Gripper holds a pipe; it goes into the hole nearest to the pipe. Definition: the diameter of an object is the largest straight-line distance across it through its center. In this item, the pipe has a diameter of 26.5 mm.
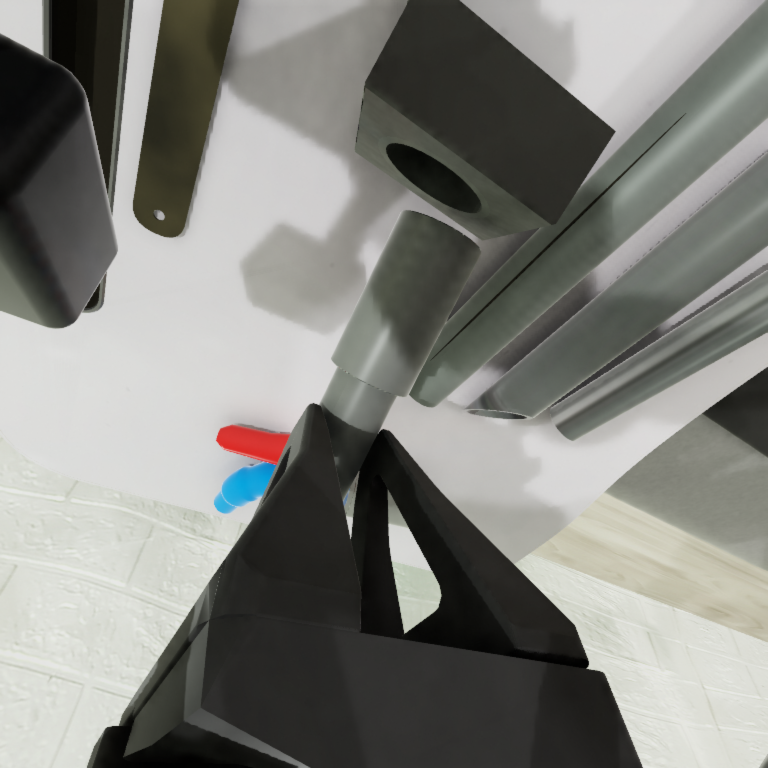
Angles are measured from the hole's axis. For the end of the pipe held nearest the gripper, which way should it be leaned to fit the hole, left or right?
left
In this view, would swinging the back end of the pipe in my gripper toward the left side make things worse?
No
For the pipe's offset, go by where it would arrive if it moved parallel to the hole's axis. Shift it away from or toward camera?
Toward
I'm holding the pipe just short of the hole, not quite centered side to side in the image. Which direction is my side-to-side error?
Rightward.
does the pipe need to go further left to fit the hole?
yes
